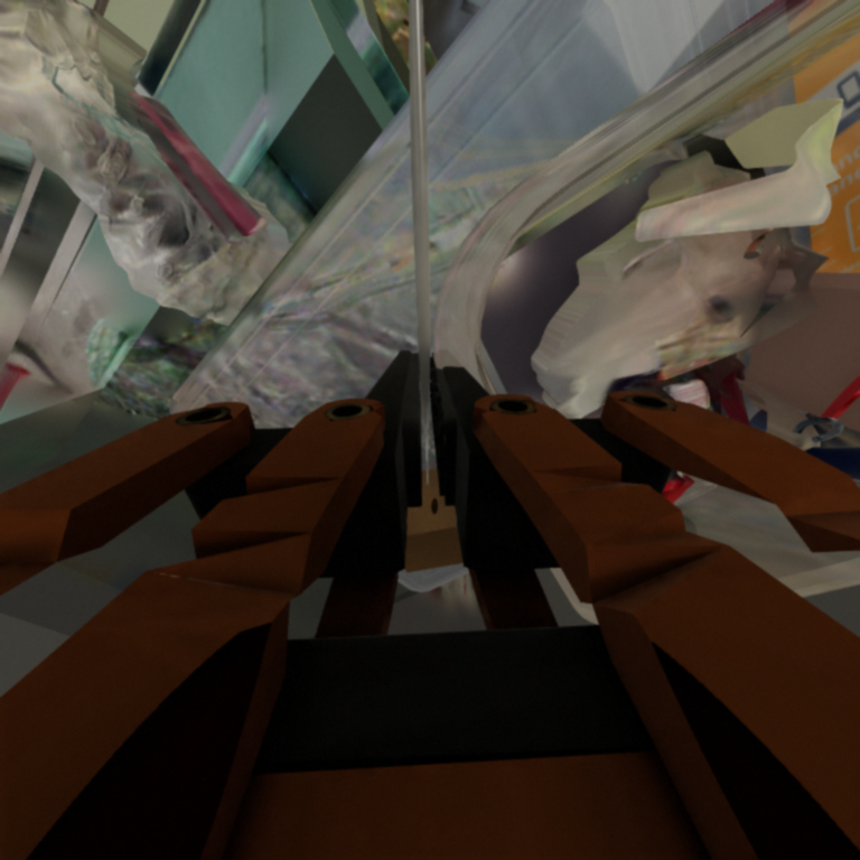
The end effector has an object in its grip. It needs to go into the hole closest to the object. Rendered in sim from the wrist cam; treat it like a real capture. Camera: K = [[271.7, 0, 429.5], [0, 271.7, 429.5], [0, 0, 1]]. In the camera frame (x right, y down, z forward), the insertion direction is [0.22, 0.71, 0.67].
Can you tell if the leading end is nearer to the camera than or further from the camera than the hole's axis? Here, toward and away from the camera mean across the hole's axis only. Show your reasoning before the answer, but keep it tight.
Leading end at (427, 485), hole at (434, 505)
Gap along the axis ≈ 15.2 mm
Pushed straight in, it lands at (434, 501)
Its miss has a component of 3.8 px further from the camera
Scale that way ≈ 1.63 px/mm
Offset = 3.8 / 1.63 = 2.3 mm
Final answer: further

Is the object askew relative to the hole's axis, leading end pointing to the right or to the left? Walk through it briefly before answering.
Leading end at (427, 485)
50 mm back along its center line: (425, 394)
If it were straight, that would be at (397, 407)
The difference has a component of 31.3 px to the right
At about 2.63 px/mm, that's 31.3 / 2.63 = 11.9 mm
Its tail end leans asin(11.9 / 50) = 14° that way, so its leading end points to the left
Final answer: left

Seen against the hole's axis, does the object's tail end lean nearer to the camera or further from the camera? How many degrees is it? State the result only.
further, 4 degrees
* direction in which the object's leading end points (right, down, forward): [0.01, 0.82, 0.57]
